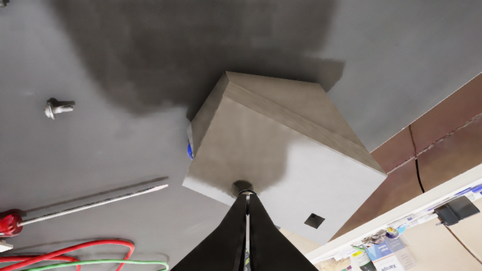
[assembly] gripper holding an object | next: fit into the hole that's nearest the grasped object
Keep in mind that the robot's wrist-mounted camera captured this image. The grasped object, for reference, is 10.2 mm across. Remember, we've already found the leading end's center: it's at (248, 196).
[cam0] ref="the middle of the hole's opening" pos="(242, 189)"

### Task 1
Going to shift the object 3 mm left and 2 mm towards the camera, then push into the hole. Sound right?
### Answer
Yes. It's already straight, so go ahead.
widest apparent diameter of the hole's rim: 23 px
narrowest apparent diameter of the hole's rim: 18 px
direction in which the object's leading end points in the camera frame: [0.08, -0.40, 0.91]
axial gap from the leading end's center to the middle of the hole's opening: 2 mm
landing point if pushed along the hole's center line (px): (248, 194)
